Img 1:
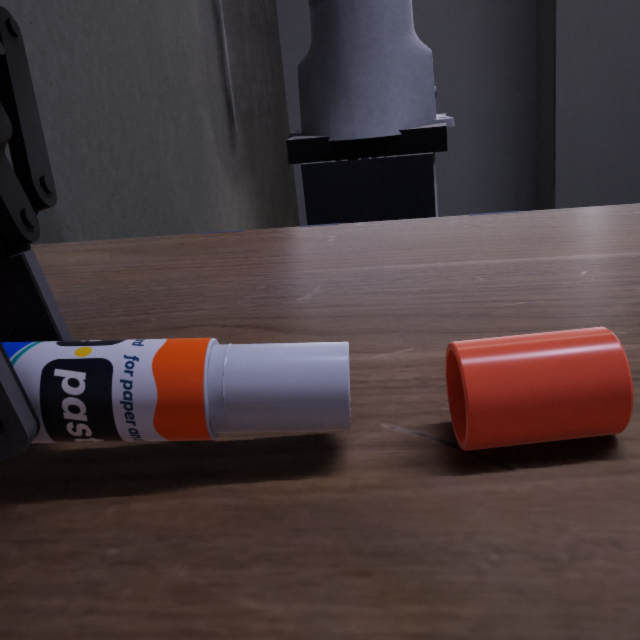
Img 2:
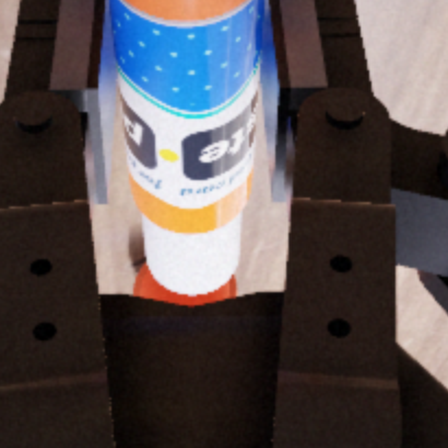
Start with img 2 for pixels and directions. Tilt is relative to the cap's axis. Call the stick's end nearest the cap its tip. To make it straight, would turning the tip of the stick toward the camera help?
Yes

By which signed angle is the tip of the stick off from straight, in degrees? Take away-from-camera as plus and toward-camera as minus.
+4°

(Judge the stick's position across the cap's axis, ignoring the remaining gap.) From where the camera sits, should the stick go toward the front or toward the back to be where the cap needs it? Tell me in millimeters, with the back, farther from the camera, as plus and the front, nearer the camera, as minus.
+4.2 mm

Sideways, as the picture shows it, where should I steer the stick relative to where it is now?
Further left

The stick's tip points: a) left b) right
a

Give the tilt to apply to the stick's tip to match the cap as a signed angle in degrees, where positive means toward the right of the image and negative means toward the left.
+3°
